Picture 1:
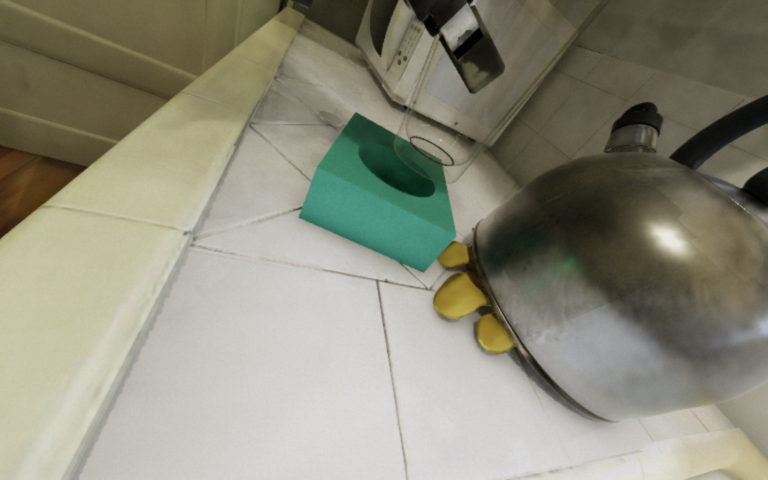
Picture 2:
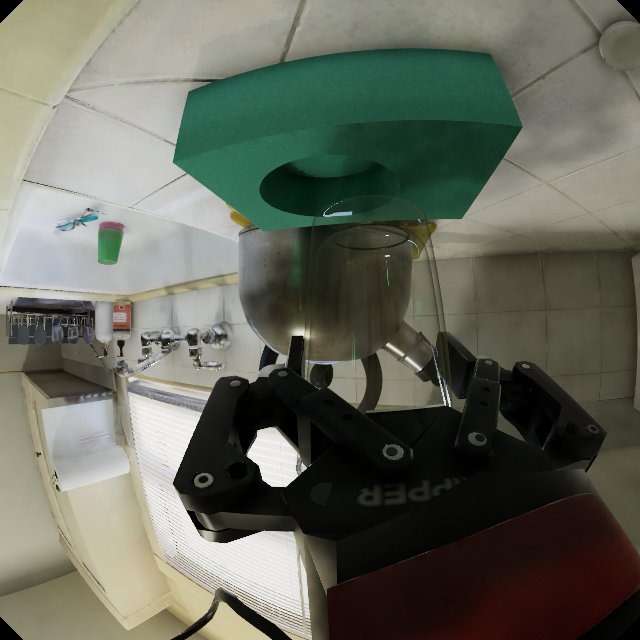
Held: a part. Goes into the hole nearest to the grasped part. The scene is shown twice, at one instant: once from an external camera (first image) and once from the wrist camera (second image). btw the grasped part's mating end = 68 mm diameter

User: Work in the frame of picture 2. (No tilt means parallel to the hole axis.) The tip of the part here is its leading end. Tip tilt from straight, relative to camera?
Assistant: 2° away from the camera.

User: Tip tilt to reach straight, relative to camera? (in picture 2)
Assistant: 2° toward the camera.

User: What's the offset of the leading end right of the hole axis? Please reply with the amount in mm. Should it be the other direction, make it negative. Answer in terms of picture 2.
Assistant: 20.1

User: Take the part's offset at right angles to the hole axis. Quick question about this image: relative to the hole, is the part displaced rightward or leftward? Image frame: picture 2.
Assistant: It's displaced rightward.

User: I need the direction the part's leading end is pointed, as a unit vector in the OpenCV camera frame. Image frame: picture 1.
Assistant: [-0.43, 0.69, 0.59]

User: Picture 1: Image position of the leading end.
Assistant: (424, 163)

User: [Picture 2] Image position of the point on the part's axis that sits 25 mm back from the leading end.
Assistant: (371, 260)

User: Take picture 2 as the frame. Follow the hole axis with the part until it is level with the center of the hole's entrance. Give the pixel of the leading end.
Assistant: (368, 204)

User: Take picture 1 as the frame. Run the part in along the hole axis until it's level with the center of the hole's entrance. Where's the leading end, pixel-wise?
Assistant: (419, 171)

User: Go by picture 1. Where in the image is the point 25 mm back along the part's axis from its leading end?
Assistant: (440, 137)

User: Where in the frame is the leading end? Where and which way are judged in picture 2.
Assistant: (369, 217)

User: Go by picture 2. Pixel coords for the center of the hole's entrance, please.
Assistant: (329, 192)

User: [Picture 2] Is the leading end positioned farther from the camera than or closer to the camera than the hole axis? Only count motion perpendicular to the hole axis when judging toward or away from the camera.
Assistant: Farther

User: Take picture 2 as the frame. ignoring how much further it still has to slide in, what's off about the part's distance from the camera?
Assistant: it's too far

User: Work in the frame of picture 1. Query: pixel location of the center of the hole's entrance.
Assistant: (398, 168)

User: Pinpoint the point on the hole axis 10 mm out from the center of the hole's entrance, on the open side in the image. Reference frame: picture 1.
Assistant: (404, 158)

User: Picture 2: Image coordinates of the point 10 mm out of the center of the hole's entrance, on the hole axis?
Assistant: (330, 209)

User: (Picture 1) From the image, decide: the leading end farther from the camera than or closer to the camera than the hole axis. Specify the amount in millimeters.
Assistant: 22.3 mm farther

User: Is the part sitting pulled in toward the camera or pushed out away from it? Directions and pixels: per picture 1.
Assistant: Pushed out away from the camera, 22.3 mm.
